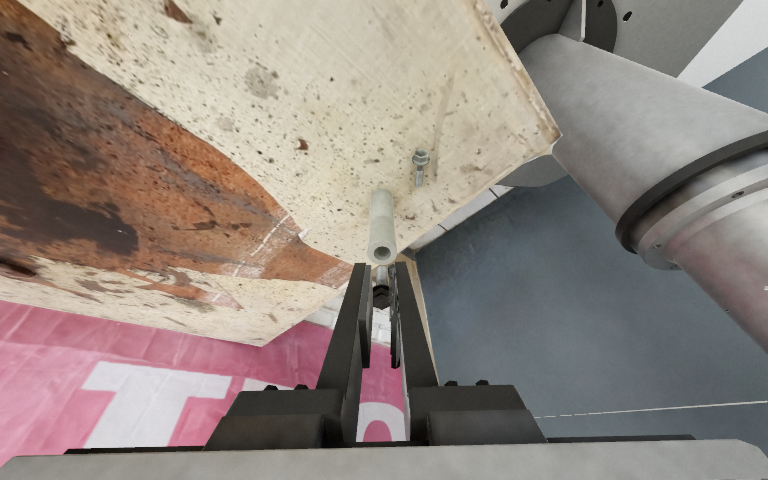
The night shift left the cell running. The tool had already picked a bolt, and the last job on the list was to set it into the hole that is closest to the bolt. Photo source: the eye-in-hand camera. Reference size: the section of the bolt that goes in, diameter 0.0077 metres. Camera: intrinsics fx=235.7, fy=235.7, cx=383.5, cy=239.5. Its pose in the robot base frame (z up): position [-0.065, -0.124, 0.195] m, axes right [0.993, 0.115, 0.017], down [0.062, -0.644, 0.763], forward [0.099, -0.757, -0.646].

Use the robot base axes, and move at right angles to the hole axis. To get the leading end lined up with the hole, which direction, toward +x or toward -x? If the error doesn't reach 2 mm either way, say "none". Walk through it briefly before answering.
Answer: Move to the right ≈ 0.3 mm, along [0.99, 0.11, 0.00]
Move away from the viewer ≈ -2.9 mm, along [0.11, -0.95, 0.29]
x: 0.3 × 0.99 + -2.9 × 0.11 = 0.0 mm
Final answer: none

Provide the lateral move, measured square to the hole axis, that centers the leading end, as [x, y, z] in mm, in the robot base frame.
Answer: [0.0, 2.8, -0.9]

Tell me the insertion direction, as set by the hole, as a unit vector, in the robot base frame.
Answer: [0.04, -0.29, -0.96]

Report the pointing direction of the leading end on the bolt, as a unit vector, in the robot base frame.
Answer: [0.07, -0.46, -0.89]

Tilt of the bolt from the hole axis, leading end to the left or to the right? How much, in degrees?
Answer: Right, 1 deg

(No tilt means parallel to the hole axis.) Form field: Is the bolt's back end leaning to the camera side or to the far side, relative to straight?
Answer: The back end leans 10° to the camera side.

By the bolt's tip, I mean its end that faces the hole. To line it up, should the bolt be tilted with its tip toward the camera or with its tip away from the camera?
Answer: Tilt it 10° with its tip toward the camera.
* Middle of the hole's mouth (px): [382, 253]
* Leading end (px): [382, 270]
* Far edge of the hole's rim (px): [382, 260]
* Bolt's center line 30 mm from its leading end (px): [381, 294]
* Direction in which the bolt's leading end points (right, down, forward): [0.00, -0.38, 0.93]
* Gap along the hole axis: 17.1 mm
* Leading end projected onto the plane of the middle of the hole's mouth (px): [381, 256]
